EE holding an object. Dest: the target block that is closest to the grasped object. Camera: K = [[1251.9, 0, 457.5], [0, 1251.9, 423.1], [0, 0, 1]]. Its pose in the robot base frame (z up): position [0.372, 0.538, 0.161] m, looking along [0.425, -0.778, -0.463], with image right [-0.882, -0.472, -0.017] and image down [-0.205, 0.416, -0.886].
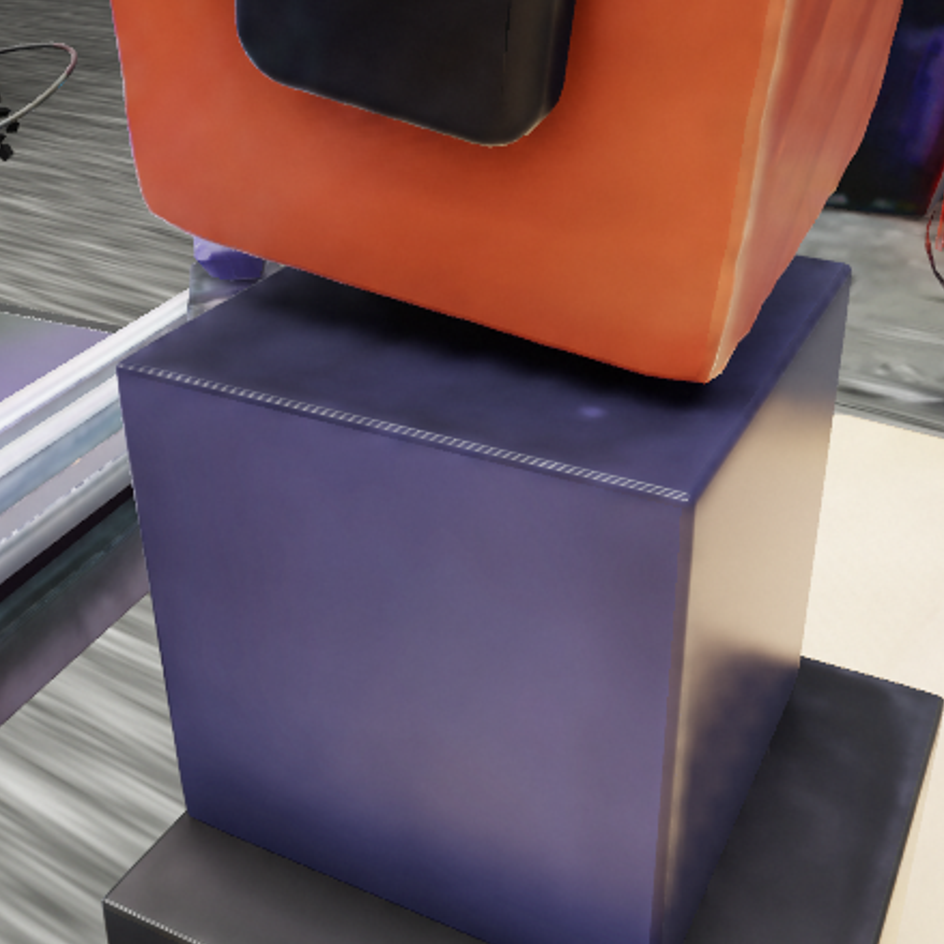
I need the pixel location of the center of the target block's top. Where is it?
(513, 306)
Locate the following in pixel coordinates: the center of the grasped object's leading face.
(532, 176)
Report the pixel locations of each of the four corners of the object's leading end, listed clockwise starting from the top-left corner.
(137, 225), (420, 32), (871, 133), (711, 403)
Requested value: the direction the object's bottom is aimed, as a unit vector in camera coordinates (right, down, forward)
[-0.02, 0.78, 0.62]
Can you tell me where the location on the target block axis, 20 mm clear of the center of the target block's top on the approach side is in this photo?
(513, 77)
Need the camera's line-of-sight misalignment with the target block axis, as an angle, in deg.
68°
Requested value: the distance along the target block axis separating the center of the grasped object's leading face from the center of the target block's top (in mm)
9.1 mm
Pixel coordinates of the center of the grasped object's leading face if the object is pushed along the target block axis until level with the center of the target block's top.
(531, 269)
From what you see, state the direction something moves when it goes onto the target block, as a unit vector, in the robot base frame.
[0.00, 0.00, -1.00]
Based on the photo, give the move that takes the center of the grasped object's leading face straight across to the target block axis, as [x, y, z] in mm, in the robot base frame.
[-2.4, 9.1, 0.0]
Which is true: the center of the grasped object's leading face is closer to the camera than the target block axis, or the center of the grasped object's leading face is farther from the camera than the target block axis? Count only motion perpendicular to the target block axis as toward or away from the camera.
farther
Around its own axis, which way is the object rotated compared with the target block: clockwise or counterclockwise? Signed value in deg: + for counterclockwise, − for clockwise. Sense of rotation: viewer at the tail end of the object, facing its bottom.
1
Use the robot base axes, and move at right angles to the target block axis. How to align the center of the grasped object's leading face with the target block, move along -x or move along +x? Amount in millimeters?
-x, 2.4 mm
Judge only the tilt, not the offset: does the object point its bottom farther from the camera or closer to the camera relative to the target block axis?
farther
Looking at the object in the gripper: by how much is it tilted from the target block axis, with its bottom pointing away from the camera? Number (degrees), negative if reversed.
11
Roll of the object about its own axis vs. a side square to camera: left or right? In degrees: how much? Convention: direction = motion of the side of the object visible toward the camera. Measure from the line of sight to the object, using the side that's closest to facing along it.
left, 23°
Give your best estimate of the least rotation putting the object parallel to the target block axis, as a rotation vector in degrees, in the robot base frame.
[9, 7, 0]
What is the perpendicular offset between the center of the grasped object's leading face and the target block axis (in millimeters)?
9.4 mm
